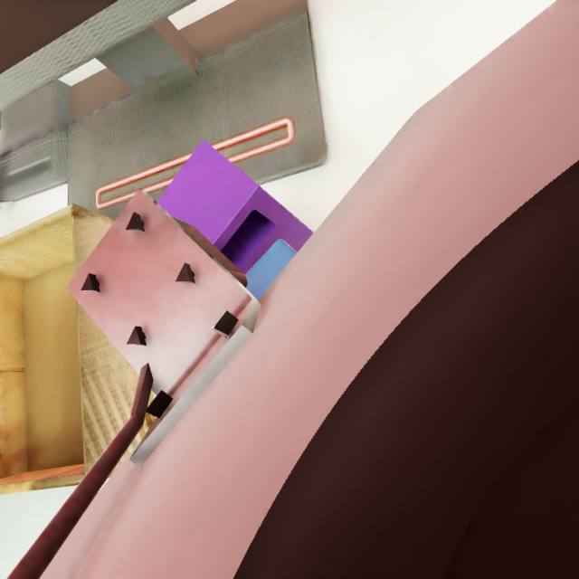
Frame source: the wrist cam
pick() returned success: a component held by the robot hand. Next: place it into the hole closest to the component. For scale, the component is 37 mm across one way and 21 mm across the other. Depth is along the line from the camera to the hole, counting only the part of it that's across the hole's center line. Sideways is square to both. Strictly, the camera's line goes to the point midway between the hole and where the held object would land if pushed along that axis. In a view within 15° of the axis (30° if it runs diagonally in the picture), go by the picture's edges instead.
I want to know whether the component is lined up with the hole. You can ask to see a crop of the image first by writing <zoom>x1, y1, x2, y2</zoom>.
<zoom>140, 170, 300, 330</zoom>
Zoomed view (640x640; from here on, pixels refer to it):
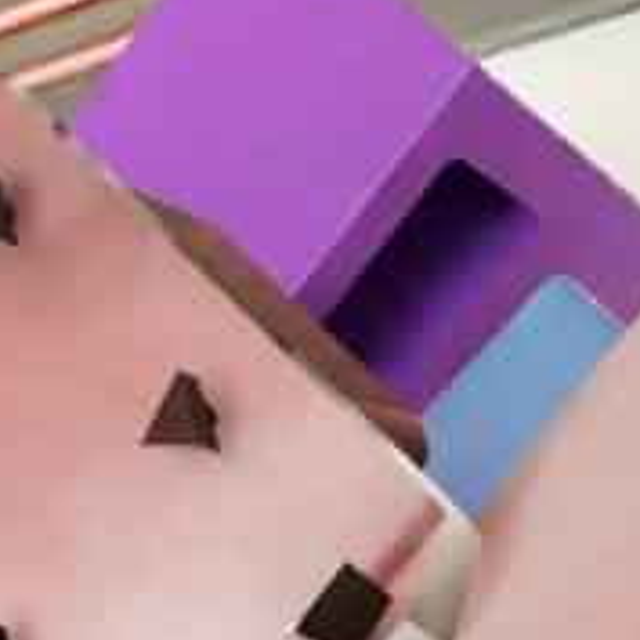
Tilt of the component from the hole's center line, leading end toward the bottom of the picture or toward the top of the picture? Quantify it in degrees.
0 deg
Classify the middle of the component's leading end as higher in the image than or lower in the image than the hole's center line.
lower
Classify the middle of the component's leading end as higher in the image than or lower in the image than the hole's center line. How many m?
lower, 0.0025 m
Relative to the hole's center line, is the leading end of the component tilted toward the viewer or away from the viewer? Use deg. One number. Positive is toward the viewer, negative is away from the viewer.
0
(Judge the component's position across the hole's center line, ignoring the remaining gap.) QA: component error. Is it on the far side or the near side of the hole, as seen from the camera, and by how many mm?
Near side, 1.9 mm
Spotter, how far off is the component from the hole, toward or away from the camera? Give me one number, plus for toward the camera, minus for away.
+1.9 mm
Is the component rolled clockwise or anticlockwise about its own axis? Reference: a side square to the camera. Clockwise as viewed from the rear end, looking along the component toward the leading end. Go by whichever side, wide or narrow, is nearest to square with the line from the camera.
anticlockwise
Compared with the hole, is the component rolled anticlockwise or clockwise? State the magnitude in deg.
clockwise, 7 deg
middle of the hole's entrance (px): (398, 318)
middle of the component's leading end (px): (467, 414)
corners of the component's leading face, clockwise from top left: (545, 264), (601, 327), (396, 549), (318, 510)
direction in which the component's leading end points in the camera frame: [-0.67, -0.63, 0.40]
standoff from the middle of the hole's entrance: 0.0166 m
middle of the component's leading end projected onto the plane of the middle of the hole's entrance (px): (376, 326)
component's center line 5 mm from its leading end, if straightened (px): (495, 442)
